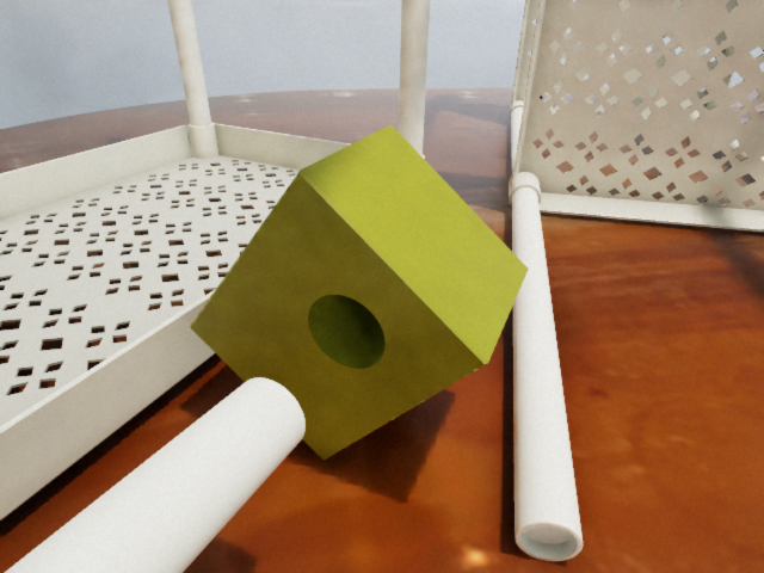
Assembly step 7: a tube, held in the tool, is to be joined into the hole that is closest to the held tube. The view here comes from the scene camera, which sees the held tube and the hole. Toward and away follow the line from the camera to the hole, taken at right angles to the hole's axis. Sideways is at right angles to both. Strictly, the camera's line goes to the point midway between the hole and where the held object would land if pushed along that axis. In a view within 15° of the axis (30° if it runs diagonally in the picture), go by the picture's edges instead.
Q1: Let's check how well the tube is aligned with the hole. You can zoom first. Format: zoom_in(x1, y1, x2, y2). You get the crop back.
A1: zoom_in(40, 143, 470, 573)
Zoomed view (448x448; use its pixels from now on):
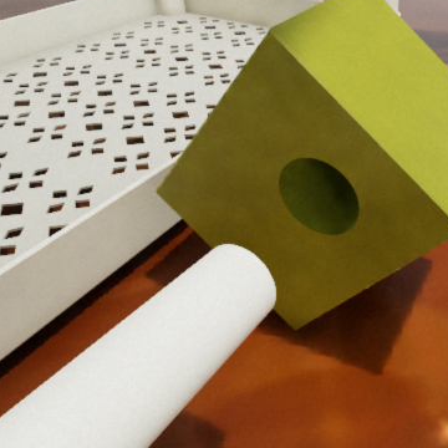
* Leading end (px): (241, 280)
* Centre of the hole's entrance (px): (317, 197)
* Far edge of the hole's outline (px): (297, 220)
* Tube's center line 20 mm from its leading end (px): (163, 353)
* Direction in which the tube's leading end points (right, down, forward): [0.40, -0.34, 0.85]
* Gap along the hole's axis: 29 mm
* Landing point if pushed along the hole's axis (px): (316, 196)
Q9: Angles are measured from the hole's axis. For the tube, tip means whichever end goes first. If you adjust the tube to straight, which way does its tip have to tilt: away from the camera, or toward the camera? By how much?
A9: Toward the camera, 7 degrees
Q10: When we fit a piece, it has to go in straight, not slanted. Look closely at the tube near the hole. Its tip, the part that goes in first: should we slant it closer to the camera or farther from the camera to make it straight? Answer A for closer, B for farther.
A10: A
